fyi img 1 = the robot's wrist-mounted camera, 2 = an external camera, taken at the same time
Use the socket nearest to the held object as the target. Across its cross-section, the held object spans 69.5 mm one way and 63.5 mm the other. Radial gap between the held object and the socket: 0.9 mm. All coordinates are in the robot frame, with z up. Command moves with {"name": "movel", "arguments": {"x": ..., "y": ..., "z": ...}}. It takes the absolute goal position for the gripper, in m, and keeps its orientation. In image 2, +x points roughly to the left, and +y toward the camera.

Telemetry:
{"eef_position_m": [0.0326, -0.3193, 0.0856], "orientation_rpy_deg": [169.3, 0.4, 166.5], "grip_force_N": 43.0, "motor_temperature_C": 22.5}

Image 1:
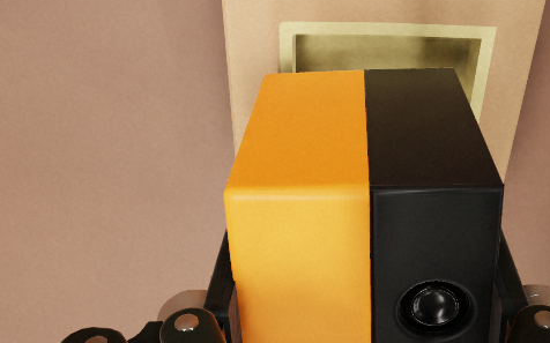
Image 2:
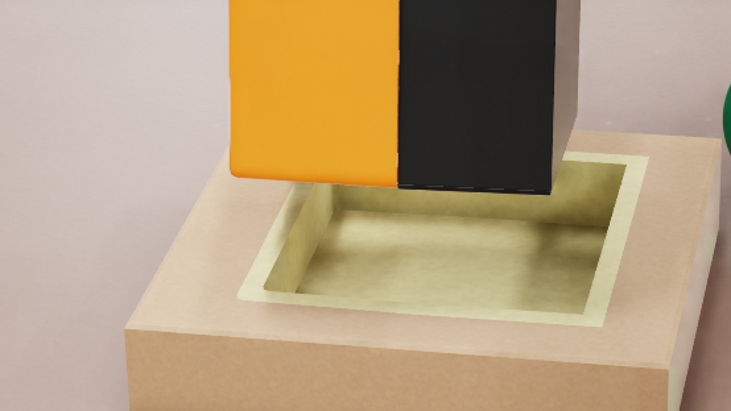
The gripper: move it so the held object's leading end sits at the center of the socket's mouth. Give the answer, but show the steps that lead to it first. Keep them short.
Now at [0.0326, -0.3193, 0.0856]
Move by [-0.0083, -0.0022, -0.0189]
x: 0.0326 - 0.0083 = 0.0243
y: -0.3193 - 0.0022 = -0.3215
z: 0.0856 - 0.0189 = 0.0667
=> {"name": "movel", "arguments": {"x": 0.0243, "y": -0.3215, "z": 0.0667}}

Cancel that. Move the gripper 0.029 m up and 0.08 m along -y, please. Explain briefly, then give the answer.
Now at [0.0326, -0.3193, 0.0856]
Move by [0.0000, -0.0800, 0.0290]
x: 0.0326 + 0.0000 = 0.0326
y: -0.3193 - 0.0800 = -0.3993
z: 0.0856 + 0.0290 = 0.1146
=> {"name": "movel", "arguments": {"x": 0.0326, "y": -0.3993, "z": 0.1146}}
